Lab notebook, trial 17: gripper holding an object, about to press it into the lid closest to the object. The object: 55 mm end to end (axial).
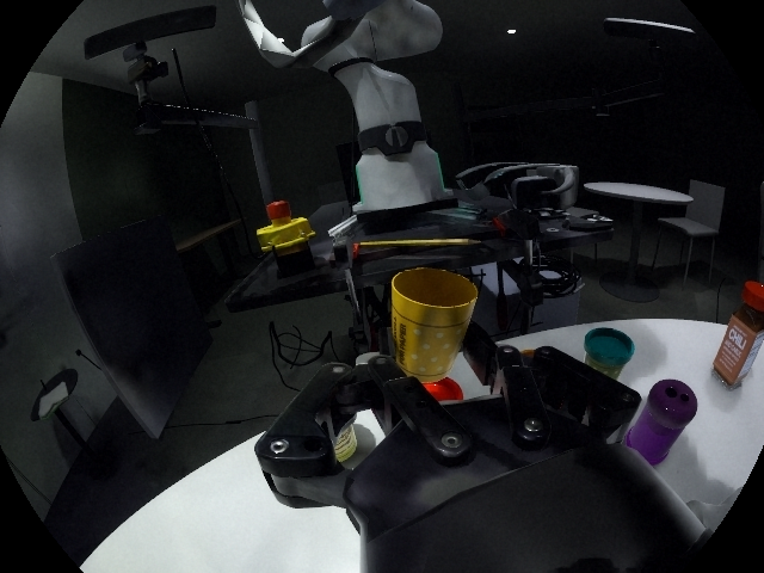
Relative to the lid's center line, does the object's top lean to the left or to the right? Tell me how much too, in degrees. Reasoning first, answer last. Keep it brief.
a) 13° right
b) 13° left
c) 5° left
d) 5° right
Bottom at (422, 363)
50 mm back along its center line: (434, 293)
If it were straight, that would be at (413, 292)
The difference has a component of 20.8 px to the right
At about 1.84 px/mm, that's 20.8 / 1.84 = 11.3 mm
Its top leans asin(11.3 / 50) = 13° that way, so its bottom points to the left
Answer: a
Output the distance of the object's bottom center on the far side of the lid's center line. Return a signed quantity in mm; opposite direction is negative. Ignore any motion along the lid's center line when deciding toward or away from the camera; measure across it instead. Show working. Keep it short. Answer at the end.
Bottom at (422, 363), lid at (428, 397)
Gap along the axis ≈ 37.8 mm
Pushed straight in, it lands at (427, 403)
Its miss has a component of 6.0 px nearer to the camera
Scale that way ≈ 0.99 px/mm
Offset = 6.0 / 0.99 = 6.1 mm
Answer: -6.1
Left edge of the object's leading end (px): (393, 362)
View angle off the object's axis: 49°
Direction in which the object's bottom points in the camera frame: [-0.05, 0.89, 0.45]
